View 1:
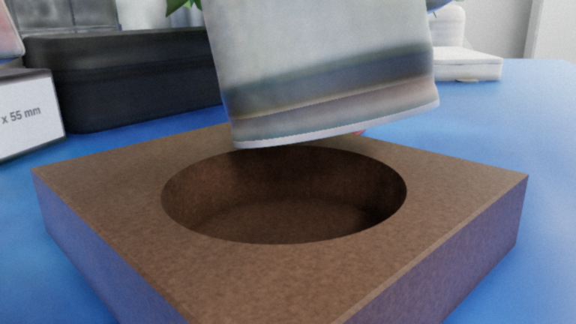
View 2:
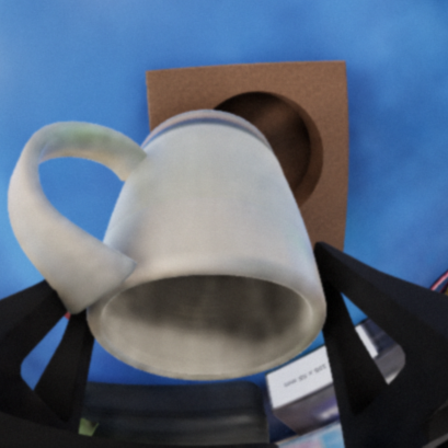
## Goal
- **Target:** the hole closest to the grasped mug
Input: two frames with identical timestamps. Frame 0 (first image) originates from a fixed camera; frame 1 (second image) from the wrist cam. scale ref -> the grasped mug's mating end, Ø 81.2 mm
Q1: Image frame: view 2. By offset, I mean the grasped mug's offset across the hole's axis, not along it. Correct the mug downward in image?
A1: No
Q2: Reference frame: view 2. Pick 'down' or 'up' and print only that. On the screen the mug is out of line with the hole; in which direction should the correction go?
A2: up
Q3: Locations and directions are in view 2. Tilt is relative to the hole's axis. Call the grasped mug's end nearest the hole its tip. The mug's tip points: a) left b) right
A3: a
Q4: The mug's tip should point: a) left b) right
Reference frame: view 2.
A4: b
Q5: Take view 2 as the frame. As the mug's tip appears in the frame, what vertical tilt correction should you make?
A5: Tip tilted down
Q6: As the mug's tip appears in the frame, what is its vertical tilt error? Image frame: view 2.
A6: Tip tilted up
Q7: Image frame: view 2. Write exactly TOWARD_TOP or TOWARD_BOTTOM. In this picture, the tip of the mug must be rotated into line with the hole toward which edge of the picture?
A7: TOWARD_BOTTOM
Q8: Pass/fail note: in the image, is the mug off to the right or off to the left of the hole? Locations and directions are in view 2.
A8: Off to the left
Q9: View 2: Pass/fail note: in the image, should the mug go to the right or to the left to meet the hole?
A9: To the right
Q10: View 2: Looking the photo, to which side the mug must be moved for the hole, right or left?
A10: Right
